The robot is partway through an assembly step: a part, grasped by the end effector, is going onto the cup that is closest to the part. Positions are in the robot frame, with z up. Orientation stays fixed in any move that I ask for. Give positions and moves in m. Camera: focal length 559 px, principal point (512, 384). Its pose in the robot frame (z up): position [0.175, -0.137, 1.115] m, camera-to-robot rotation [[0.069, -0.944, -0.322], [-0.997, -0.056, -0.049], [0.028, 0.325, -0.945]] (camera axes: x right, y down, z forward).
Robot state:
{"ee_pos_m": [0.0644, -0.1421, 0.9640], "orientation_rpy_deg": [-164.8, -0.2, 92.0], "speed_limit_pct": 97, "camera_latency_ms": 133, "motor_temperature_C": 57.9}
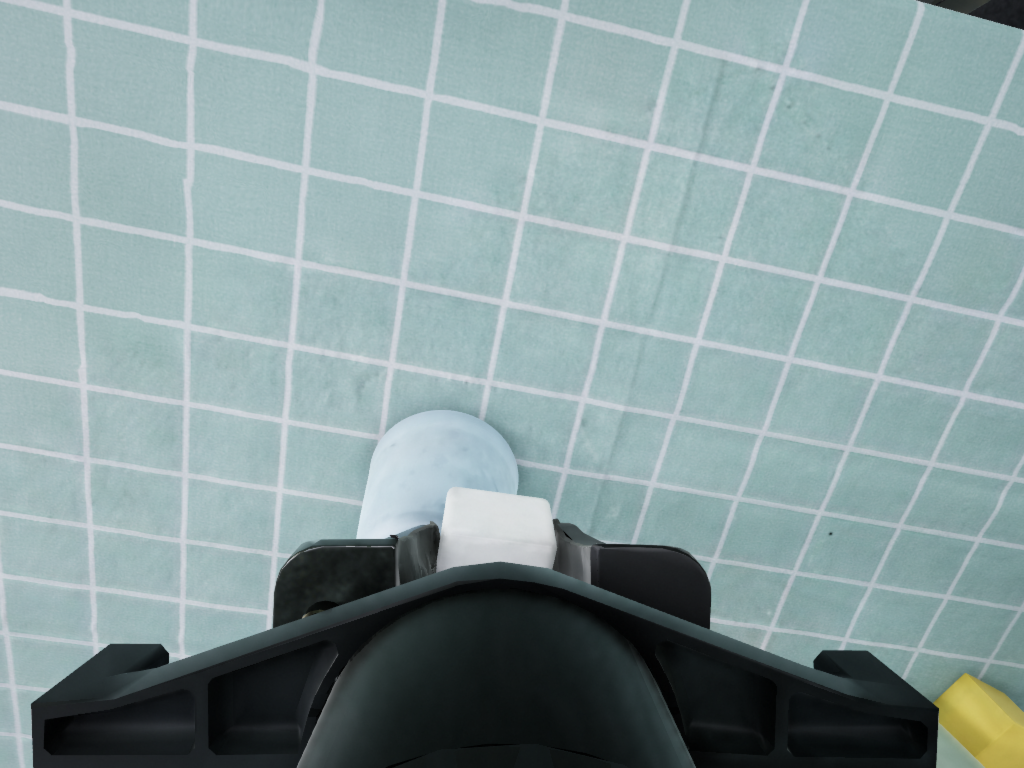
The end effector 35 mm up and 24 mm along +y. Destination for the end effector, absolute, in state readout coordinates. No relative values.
[0.0644, -0.1181, 0.9990]
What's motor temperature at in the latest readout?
57.9 C
